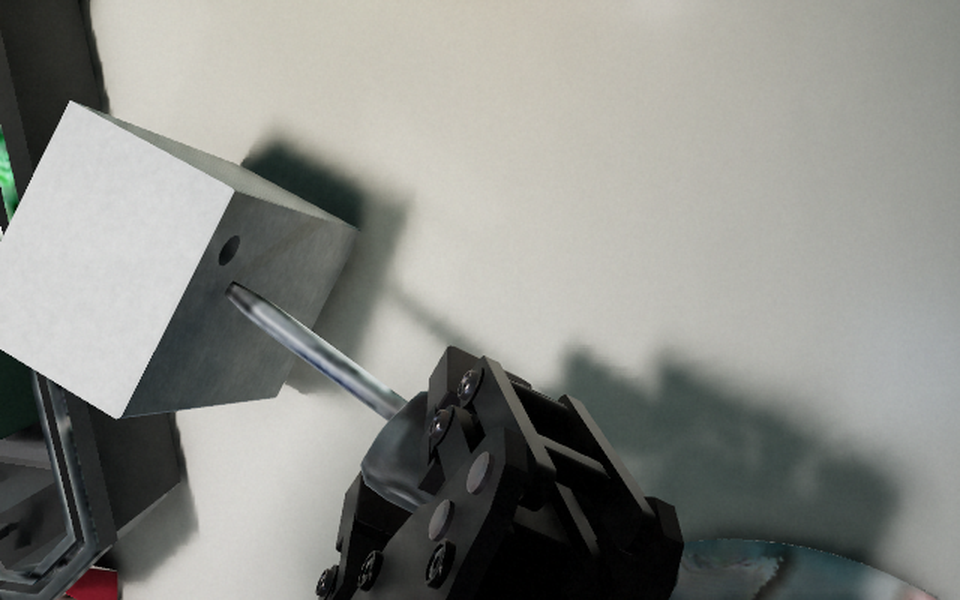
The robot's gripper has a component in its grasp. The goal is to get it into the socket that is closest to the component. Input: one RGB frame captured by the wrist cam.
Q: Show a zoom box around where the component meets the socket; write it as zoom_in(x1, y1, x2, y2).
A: zoom_in(210, 150, 420, 360)
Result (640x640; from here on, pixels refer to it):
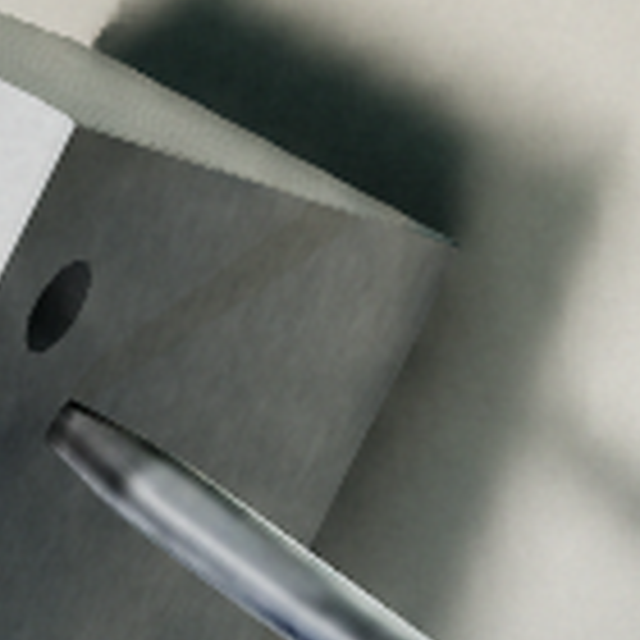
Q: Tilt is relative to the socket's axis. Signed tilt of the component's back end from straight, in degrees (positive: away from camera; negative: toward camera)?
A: +6°
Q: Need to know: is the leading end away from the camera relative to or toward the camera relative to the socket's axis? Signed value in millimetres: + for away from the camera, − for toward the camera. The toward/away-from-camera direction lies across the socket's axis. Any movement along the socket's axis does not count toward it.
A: 6.1
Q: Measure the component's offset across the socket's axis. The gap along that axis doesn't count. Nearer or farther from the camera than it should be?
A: farther
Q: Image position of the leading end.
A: [57, 419]
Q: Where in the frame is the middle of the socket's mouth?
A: [58, 306]
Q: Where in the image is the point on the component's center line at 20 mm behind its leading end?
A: [308, 614]
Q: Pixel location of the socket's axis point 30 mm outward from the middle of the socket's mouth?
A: [476, 538]
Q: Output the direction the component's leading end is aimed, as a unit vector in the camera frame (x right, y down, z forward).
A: [-0.79, -0.60, 0.09]
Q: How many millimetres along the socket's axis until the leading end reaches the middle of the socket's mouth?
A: 1.1 mm
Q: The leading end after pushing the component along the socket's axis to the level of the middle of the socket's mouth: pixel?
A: [43, 411]
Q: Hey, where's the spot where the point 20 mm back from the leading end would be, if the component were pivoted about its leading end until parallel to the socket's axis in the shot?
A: [326, 571]
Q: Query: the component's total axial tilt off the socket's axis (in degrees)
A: 10 deg
